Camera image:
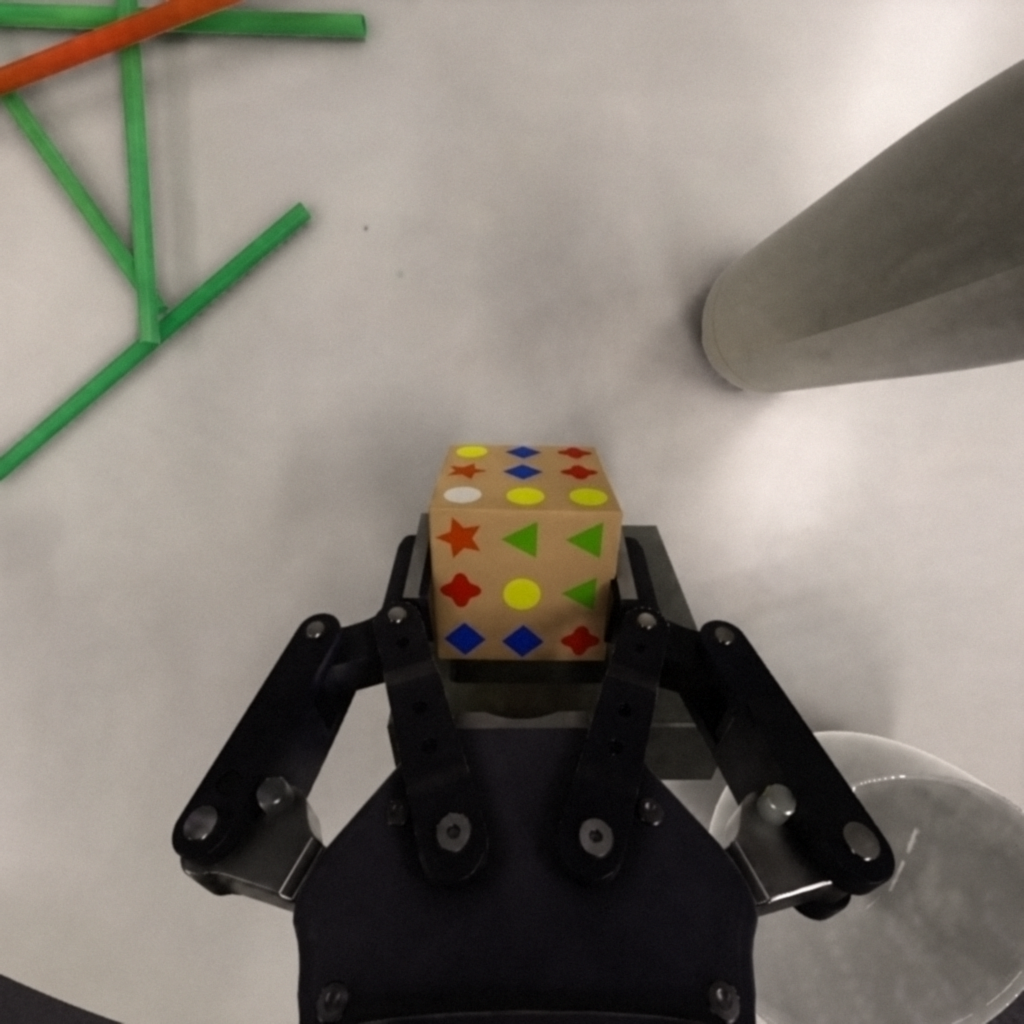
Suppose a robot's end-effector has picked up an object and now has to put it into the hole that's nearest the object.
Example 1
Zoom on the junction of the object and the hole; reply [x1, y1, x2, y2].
[370, 440, 690, 760]
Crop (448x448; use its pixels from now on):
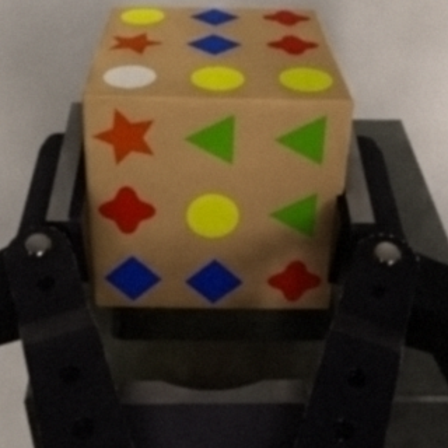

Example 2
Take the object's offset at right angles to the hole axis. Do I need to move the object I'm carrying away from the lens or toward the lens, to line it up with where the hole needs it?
I need to move it away from the lens.

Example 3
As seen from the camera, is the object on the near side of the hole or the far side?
near

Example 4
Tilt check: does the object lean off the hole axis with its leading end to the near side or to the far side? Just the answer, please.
Near side

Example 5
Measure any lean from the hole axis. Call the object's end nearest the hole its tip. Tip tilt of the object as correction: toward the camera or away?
As correction, the tip should be tilted 9° away from the camera.

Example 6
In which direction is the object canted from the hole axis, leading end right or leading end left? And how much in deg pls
2° right

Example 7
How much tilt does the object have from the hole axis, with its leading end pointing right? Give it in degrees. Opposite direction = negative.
+2

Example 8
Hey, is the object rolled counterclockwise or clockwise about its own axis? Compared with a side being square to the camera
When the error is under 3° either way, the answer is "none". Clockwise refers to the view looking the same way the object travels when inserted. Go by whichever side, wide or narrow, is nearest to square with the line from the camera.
none

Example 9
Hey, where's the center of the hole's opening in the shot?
(221, 251)

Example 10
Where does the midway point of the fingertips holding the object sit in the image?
(212, 121)

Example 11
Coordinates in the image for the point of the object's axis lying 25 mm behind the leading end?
(212, 156)

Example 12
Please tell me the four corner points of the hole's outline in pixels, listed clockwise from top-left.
(126, 180), (310, 182), (342, 340), (109, 340)

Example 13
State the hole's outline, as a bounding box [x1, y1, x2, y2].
[109, 180, 342, 340]

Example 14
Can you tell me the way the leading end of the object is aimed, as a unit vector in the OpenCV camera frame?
[0.00, 0.89, 0.45]

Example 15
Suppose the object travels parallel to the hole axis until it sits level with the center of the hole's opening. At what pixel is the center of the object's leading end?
(210, 259)

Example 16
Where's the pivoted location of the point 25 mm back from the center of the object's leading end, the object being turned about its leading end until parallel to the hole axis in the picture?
(214, 166)
